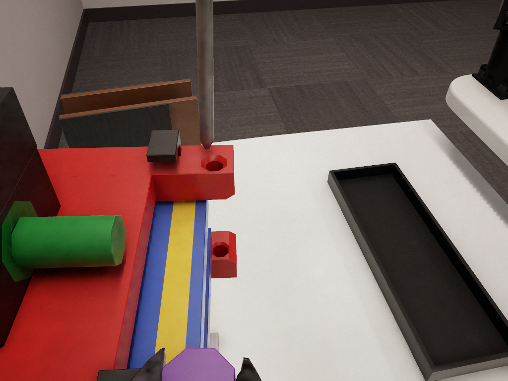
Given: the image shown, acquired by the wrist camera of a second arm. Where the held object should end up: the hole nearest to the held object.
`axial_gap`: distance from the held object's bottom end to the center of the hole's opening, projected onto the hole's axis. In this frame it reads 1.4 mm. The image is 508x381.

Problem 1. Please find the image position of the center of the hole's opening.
[214, 162]
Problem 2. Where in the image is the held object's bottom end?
[207, 148]
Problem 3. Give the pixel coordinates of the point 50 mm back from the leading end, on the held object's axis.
[205, 37]
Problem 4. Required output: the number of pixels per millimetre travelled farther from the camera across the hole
1.4
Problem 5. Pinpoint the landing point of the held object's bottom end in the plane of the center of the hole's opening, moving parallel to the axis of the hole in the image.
[207, 150]
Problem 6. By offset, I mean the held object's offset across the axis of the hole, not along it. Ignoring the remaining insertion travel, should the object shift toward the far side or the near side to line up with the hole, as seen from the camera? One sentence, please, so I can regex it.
It should shift toward the near side.
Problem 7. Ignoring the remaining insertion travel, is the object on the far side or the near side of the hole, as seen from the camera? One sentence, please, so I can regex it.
It is on the far side.
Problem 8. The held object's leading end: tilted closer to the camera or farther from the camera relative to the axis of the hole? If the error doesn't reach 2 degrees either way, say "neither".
closer
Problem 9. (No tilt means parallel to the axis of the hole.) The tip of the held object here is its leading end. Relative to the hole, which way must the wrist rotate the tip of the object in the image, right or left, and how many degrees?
Right, 3 degrees
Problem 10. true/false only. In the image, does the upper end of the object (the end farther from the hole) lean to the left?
false
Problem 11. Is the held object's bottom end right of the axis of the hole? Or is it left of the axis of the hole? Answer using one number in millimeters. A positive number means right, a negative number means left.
-2.6
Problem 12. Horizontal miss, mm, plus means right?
-2.6 mm
